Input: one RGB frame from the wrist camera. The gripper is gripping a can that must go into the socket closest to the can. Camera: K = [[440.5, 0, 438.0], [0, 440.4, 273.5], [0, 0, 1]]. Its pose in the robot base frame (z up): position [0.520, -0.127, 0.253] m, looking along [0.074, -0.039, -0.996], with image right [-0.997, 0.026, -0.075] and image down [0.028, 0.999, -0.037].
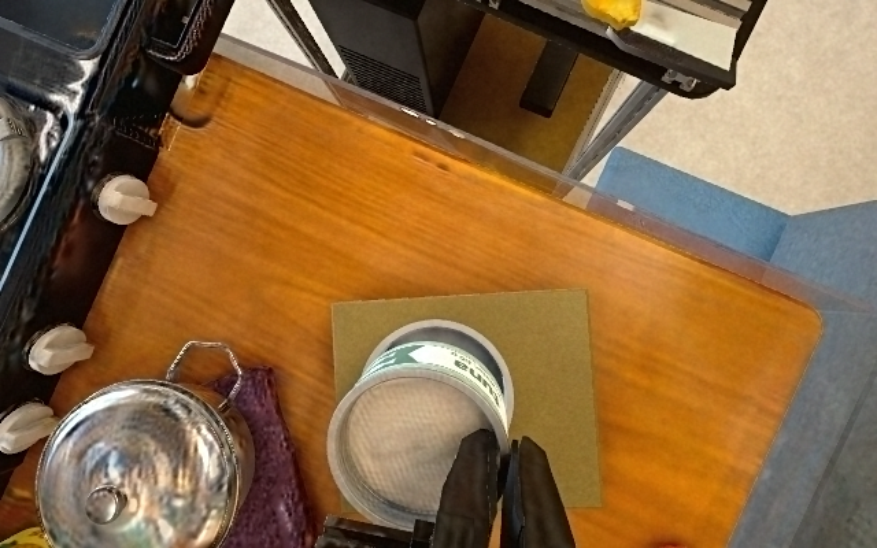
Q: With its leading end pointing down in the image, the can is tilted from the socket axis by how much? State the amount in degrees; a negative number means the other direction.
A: -12.7
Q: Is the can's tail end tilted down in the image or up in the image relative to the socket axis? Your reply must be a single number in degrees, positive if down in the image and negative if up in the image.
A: 12.7
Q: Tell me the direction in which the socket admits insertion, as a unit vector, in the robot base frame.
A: [0.00, 0.00, -1.00]
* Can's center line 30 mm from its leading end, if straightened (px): [421, 436]
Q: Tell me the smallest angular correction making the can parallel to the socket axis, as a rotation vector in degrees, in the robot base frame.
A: [13, -3, 0]
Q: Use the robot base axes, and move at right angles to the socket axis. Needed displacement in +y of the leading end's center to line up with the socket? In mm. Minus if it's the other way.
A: 0
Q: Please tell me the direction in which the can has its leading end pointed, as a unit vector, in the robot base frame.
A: [-0.06, -0.22, -0.97]
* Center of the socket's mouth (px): [435, 398]
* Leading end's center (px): [429, 413]
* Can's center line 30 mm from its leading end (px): [416, 454]
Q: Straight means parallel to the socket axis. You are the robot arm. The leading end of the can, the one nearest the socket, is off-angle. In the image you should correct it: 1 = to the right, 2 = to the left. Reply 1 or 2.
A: 2
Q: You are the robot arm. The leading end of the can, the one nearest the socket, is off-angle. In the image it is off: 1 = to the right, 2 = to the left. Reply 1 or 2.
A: 1
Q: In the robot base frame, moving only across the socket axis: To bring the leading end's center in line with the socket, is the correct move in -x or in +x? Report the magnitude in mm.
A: 0 mm
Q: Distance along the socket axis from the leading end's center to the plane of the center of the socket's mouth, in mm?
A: Hard to tell from nearly end-on: probably 23 to 46 mm. A side view would settle it.
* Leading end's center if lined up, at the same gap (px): [430, 413]
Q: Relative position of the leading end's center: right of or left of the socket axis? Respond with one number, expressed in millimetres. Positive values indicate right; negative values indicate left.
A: 0
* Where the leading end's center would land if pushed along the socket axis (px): [434, 398]
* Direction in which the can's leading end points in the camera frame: [0.13, -0.18, 0.97]
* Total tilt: 13.1°
